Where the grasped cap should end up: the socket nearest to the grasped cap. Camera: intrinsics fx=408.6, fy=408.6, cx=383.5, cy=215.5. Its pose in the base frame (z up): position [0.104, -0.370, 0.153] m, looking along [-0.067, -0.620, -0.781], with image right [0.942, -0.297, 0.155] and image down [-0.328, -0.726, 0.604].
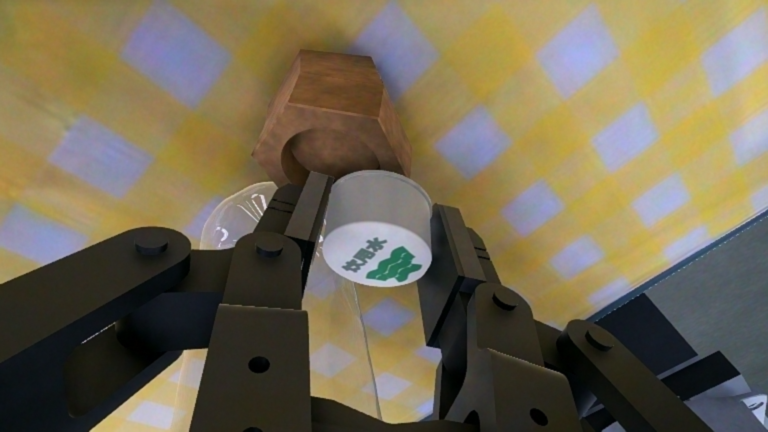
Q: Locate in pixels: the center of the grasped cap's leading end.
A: (379, 207)
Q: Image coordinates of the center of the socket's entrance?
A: (330, 168)
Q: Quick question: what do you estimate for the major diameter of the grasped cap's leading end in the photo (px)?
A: 106 px
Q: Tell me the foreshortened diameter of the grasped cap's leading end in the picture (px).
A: 69 px
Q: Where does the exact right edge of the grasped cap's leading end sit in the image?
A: (430, 217)
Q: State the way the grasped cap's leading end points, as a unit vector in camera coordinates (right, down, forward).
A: [0.09, -0.77, 0.63]
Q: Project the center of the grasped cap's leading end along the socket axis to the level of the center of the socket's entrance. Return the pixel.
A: (383, 172)
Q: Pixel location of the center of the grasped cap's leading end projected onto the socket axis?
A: (321, 204)
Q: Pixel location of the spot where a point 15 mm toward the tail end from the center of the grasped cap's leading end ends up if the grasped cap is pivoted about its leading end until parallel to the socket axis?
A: (373, 248)
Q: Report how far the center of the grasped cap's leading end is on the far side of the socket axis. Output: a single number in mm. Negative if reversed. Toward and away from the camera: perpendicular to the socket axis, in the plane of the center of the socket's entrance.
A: -3.2
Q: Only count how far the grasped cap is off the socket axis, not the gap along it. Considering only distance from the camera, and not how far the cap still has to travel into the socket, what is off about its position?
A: It is too close to the camera
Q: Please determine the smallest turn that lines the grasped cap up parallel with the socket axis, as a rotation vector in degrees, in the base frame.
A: [-1, 1, 0]
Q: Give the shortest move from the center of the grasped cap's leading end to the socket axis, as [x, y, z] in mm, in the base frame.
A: [-15.8, 5.3, -4.2]
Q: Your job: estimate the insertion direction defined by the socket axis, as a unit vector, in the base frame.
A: [0.29, 0.12, -0.95]
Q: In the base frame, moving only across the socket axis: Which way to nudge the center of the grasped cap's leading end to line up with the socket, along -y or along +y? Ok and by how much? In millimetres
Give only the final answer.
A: +y, 5.3 mm
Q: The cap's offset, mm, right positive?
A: 16.9 mm
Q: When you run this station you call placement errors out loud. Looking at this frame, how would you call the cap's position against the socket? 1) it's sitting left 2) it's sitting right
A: 2
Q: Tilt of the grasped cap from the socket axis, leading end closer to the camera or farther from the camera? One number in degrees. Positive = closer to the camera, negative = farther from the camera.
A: 1
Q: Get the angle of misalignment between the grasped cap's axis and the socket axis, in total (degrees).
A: 1 degree
